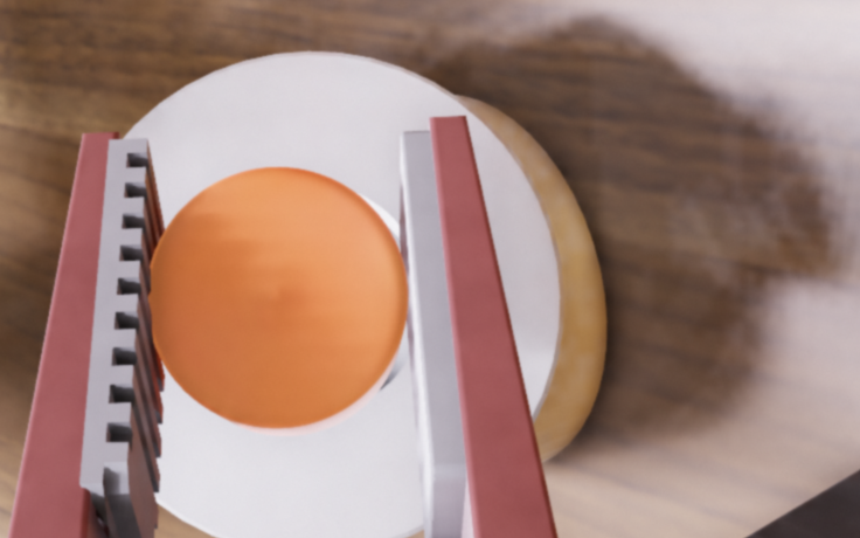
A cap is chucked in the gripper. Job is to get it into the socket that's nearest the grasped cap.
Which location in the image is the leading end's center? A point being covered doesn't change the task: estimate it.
(286, 318)
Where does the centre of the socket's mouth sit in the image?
(309, 297)
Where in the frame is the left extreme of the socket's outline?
(194, 298)
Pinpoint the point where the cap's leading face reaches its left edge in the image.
(170, 318)
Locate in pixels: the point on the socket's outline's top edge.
(309, 183)
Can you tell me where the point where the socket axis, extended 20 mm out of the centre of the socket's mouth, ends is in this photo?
(300, 285)
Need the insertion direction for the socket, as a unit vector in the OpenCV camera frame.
[0.07, 0.13, 0.99]
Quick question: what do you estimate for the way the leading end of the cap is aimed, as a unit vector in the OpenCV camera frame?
[0.04, 0.17, 0.98]
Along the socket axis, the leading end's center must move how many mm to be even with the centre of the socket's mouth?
Unclear when looking along the axis: probably 11 to 32 mm. A look from the side would help.
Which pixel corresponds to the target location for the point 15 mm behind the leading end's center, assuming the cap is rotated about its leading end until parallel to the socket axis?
(276, 309)
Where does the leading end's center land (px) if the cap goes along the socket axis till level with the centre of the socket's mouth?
(300, 330)
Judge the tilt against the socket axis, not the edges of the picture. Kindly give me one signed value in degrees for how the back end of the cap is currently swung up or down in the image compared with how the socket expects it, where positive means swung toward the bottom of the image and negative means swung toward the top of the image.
-2°
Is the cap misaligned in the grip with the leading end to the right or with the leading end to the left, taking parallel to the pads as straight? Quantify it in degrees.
0 deg
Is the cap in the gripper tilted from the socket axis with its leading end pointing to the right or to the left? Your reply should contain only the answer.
left
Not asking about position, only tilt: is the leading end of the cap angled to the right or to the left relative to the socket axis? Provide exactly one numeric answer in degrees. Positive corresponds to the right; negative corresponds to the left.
-2
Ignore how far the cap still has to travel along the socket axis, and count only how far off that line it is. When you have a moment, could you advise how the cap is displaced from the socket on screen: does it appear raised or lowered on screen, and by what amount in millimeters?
Lowered, 4.5 mm
